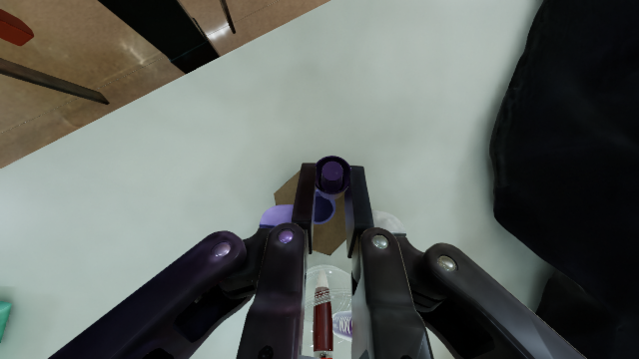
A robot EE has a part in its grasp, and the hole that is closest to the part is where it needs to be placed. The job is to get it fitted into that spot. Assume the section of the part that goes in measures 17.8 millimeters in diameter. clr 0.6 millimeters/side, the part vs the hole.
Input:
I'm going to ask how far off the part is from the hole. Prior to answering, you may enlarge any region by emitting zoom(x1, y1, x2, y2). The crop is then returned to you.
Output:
zoom(260, 150, 360, 250)
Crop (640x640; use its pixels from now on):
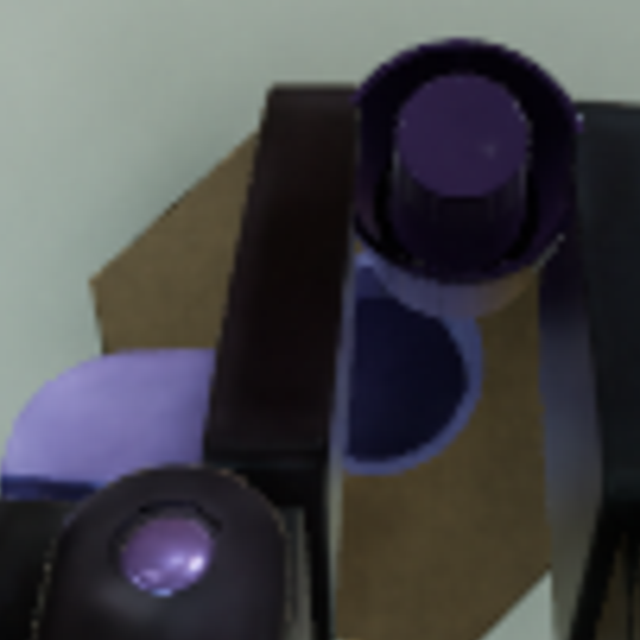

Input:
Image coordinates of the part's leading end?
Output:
[454, 233]

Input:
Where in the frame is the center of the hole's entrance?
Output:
[372, 361]

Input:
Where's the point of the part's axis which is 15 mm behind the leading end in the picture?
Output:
[458, 187]

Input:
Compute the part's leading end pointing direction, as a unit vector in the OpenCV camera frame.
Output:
[0.04, 0.27, 0.96]

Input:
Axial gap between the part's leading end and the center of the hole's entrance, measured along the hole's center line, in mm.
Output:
Unclear when looking along the axis: roughly 5 to 19 mm. A side view would help.

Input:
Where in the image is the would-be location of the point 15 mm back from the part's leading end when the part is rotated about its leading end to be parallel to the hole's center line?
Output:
[456, 189]

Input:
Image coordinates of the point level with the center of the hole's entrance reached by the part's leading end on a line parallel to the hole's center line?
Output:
[453, 267]

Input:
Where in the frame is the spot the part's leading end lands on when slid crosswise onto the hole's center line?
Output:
[363, 338]

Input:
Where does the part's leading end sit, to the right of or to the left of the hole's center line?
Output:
Right

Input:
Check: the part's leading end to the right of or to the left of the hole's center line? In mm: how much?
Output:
8 mm right

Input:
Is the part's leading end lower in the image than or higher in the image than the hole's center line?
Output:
Higher

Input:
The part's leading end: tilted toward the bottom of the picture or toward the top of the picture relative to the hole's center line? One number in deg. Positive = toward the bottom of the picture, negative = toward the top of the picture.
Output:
+1

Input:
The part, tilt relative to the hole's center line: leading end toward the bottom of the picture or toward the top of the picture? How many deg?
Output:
1° down
